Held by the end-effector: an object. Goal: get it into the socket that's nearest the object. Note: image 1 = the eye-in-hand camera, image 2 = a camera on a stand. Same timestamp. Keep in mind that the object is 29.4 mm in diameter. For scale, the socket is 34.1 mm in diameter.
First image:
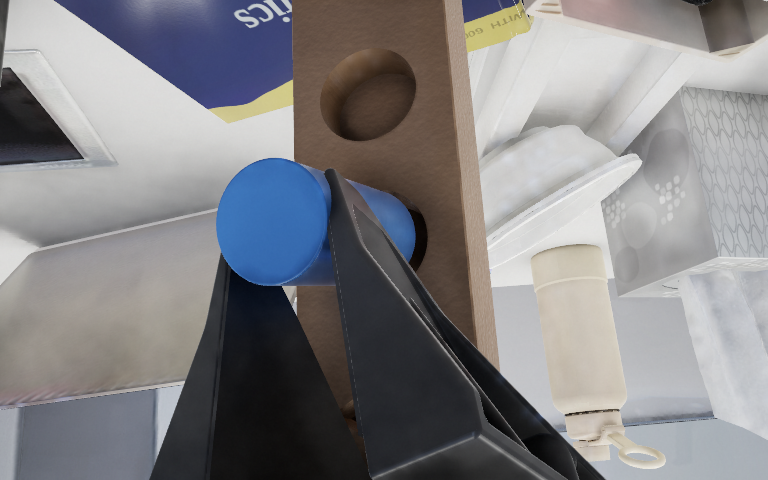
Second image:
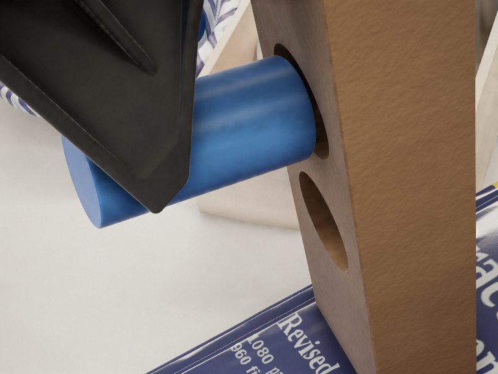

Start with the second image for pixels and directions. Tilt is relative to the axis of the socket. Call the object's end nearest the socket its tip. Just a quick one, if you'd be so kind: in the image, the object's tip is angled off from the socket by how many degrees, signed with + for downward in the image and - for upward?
+5°
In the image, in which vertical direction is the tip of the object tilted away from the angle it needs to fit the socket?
Down
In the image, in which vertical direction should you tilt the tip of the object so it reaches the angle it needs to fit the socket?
Up
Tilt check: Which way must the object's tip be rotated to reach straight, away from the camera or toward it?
The tip must be rotated 11° toward the camera.
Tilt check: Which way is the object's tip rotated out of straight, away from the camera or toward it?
The tip is rotated 11° away from the camera.
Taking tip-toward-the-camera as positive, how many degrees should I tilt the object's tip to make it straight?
11 degrees
